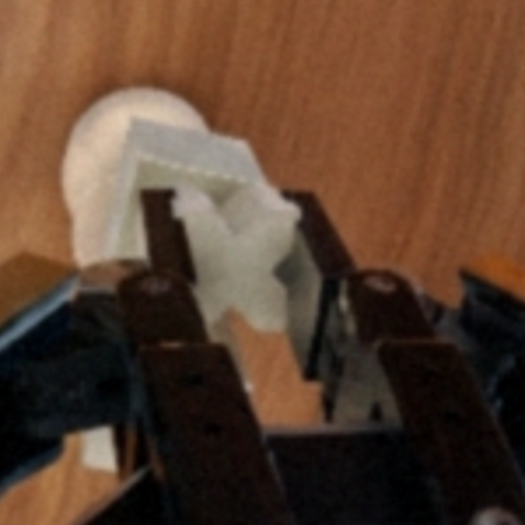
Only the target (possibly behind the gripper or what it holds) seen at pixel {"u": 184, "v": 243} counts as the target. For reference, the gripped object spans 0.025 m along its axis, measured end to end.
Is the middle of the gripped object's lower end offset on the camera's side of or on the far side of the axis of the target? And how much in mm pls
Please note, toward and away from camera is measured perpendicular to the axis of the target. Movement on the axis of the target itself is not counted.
camera's side, 1.0 mm
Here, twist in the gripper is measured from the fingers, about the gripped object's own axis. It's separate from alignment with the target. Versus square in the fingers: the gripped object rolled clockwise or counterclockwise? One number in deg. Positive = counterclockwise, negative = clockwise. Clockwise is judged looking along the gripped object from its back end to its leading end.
0
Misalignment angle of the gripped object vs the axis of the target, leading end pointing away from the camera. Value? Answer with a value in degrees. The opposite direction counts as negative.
+12
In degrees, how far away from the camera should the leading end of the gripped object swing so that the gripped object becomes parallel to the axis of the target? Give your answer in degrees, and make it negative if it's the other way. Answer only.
-12
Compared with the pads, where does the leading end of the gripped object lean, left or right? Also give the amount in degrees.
0 deg
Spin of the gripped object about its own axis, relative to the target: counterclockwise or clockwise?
counterclockwise
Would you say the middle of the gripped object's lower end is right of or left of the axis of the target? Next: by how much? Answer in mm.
right, 6.5 mm
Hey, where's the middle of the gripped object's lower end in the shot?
(215, 240)
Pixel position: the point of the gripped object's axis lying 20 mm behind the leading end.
(230, 264)
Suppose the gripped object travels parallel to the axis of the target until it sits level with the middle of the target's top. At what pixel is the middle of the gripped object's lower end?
(212, 231)
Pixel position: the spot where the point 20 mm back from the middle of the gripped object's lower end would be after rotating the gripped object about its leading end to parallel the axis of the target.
(228, 286)
